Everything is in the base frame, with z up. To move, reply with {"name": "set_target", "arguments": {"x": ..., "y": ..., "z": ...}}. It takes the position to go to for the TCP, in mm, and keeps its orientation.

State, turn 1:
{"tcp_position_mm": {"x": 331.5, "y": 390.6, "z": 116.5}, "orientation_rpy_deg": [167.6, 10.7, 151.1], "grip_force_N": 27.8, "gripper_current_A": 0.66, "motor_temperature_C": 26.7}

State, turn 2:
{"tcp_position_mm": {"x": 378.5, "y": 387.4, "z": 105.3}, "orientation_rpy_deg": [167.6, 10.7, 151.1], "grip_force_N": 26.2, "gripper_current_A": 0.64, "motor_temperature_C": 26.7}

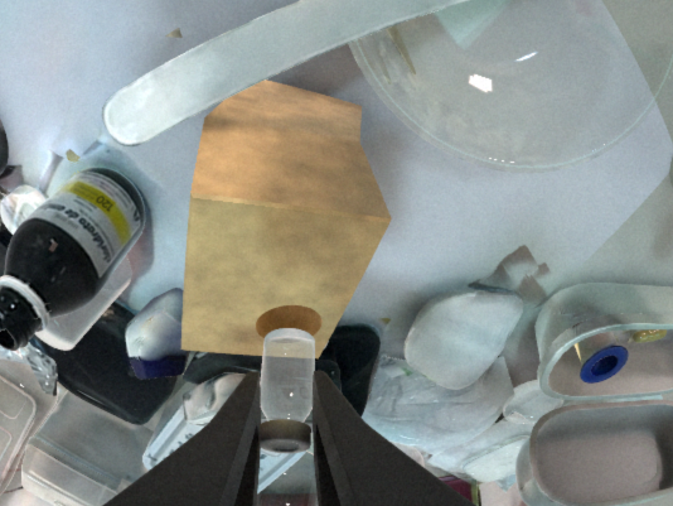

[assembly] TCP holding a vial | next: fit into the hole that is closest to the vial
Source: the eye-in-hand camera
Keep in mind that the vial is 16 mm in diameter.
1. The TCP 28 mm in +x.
{"name": "set_target", "arguments": {"x": 406.5, "y": 387.4, "z": 105.3}}

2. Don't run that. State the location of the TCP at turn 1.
{"x": 331.5, "y": 390.6, "z": 116.5}

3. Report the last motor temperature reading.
26.7 C
